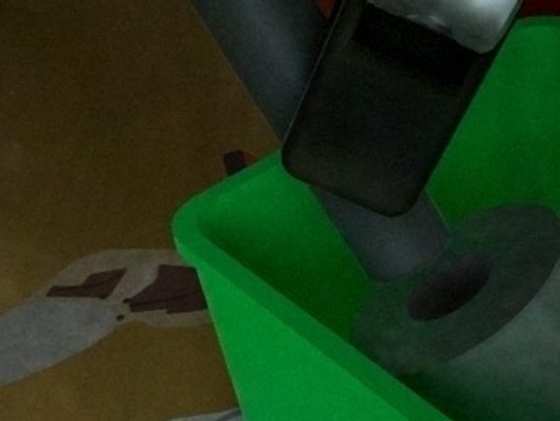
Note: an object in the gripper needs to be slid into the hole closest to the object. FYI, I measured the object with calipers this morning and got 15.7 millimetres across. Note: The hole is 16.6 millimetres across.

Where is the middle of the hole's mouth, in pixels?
(448,286)
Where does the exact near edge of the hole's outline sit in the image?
(463,305)
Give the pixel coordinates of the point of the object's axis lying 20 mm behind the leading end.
(350,161)
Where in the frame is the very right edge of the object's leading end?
(452,234)
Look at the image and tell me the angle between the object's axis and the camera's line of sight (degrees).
69°
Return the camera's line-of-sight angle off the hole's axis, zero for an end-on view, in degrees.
61°
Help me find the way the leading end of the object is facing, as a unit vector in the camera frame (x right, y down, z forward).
[0.56, 0.75, 0.34]
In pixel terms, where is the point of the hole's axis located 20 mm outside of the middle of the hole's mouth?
(383,200)
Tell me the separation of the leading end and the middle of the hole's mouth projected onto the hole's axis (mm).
8 mm
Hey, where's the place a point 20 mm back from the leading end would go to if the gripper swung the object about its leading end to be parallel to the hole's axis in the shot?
(343,170)
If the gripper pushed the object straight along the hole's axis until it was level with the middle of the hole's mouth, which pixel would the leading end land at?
(437,293)
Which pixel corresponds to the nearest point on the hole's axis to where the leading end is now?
(422,251)
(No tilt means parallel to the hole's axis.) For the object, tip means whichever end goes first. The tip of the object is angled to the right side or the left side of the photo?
It is angled to the left side.
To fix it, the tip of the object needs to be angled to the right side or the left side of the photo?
It needs to be angled to the right side.
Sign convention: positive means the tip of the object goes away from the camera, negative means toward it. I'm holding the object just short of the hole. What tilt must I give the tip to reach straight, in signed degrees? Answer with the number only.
5
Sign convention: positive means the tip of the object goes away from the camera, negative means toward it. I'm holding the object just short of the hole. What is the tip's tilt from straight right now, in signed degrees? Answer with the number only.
-5
